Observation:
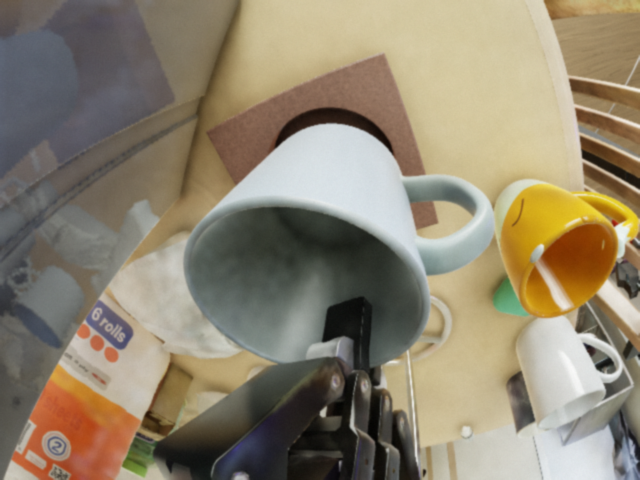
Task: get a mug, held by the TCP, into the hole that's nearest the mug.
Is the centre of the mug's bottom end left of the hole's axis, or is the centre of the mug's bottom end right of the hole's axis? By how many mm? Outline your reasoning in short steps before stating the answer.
Leading end at (334, 189), hole at (331, 173)
Gap along the axis ≈ 24.7 mm
Pushed straight in, it lands at (337, 173)
Its miss has a component of 6.1 px right
Scale that way ≈ 1.56 px/mm
Offset = 6.1 / 1.56 = 3.9 mm
Final answer: right, 3.9 mm
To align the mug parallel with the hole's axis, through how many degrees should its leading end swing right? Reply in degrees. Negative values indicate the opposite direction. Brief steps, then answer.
Leading end at (334, 189)
50 mm back along its center line: (318, 243)
If it were straight, that would be at (327, 237)
The difference has a component of 7.6 px left
At about 2.32 px/mm, that's 7.6 / 2.32 = 3.3 mm
Its tail end leans asin(3.3 / 50) = 4° that way, so its leading end points right
Final answer: -4
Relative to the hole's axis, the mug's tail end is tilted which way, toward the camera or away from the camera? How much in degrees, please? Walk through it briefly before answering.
If it were straight, the mug would be seen about 24° from end-on
It's seen about 29° from end-on
Its tail end leans 29 - 24 = 5° away from the camera, so its leading end points toward the camera
Final answer: away, 5 degrees
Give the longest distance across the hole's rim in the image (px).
131 px
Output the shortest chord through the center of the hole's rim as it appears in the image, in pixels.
121 px
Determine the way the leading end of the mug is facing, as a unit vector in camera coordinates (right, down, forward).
[0.18, -0.61, 0.77]
